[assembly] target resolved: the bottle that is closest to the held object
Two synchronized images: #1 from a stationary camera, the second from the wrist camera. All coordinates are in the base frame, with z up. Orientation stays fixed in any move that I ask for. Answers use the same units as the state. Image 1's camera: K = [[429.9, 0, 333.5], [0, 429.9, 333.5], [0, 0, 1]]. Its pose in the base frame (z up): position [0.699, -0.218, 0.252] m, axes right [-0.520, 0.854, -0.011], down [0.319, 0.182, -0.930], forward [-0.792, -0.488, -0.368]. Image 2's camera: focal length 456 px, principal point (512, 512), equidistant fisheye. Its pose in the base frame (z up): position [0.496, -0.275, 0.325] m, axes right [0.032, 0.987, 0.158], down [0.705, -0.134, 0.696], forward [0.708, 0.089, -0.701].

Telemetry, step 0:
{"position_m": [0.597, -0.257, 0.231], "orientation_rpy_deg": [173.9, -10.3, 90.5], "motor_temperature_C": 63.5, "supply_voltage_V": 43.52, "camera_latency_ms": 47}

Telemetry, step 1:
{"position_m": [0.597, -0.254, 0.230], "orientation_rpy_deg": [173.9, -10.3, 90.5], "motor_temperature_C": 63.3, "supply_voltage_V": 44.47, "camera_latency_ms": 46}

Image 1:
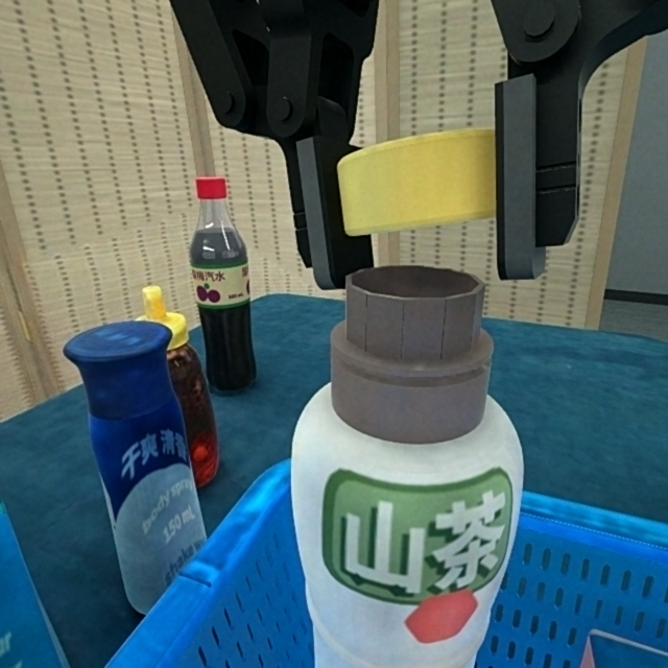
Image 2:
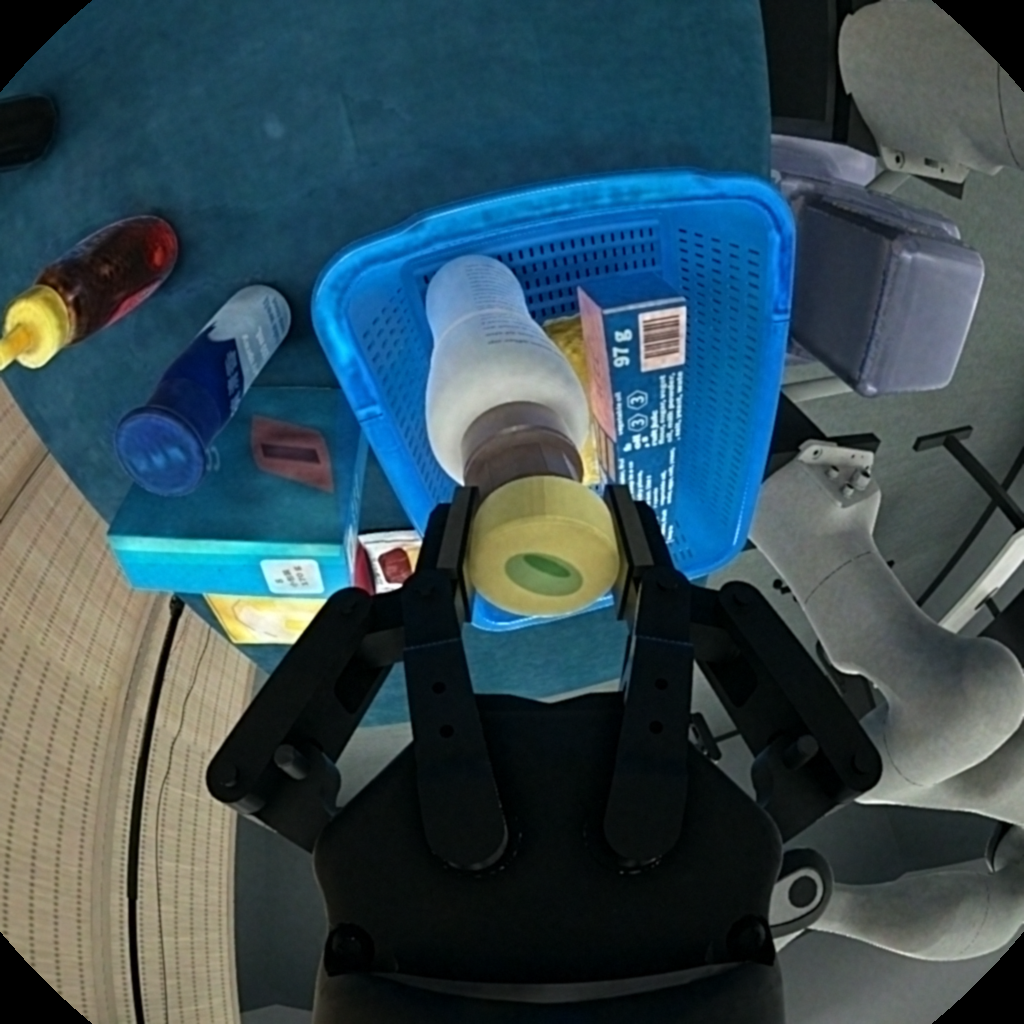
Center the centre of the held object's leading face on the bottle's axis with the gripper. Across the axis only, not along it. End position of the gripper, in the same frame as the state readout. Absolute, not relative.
[0.603, -0.254, 0.230]

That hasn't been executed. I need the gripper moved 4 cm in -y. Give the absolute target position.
[0.597, -0.294, 0.230]

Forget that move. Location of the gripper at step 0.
[0.597, -0.257, 0.231]
